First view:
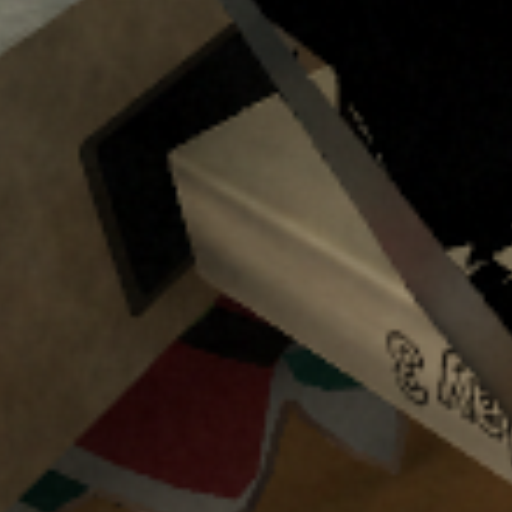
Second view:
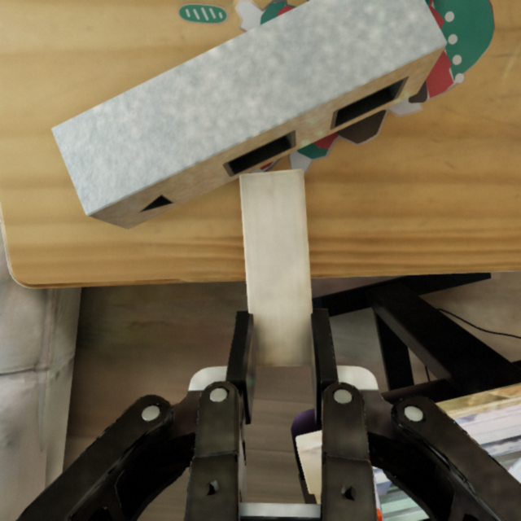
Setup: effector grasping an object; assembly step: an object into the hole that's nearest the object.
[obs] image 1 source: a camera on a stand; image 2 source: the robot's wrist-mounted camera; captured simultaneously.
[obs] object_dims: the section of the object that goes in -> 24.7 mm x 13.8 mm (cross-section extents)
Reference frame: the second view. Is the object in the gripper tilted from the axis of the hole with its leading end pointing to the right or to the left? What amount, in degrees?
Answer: Right, 21°

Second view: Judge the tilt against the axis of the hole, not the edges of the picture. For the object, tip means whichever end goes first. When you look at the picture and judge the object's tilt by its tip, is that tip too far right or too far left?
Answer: The tip is too far right.

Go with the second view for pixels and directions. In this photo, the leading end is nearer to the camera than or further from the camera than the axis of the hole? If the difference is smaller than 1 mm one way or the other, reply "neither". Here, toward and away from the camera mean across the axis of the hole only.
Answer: neither

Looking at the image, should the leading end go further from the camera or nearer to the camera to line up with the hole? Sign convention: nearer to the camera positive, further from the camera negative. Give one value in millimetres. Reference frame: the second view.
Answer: -0.2

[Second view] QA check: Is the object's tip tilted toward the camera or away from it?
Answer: The tip is tilted 4° toward the camera.

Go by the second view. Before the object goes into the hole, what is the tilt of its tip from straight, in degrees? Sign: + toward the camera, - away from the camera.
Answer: +4°

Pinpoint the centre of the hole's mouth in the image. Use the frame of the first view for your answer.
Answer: (202, 152)

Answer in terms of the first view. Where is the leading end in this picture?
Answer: (288, 154)

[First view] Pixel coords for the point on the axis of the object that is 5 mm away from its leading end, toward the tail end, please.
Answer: (322, 173)

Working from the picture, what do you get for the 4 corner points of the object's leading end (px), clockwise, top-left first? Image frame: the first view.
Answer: (162, 150), (378, 33), (397, 158), (196, 278)

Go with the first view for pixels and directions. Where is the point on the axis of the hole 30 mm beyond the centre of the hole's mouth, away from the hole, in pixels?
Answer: (487, 182)

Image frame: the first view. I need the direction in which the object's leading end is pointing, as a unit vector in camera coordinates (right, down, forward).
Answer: [-0.65, -0.39, 0.65]

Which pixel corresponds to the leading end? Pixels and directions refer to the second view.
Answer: (272, 174)

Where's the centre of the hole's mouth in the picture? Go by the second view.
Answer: (260, 154)

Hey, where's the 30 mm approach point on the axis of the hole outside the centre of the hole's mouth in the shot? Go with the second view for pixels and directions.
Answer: (291, 222)

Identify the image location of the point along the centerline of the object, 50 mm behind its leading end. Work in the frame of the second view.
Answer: (280, 299)

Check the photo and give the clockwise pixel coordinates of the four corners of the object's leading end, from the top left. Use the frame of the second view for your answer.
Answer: (238, 173), (303, 168), (303, 175), (244, 180)

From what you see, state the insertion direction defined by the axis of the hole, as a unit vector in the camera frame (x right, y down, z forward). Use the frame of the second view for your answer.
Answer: [-0.41, -0.91, 0.10]

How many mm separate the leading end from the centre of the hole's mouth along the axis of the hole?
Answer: 9.3 mm

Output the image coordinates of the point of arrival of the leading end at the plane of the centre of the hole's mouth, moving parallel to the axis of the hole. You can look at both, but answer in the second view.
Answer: (262, 153)

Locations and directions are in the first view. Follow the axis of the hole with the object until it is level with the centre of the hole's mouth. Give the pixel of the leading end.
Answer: (206, 146)
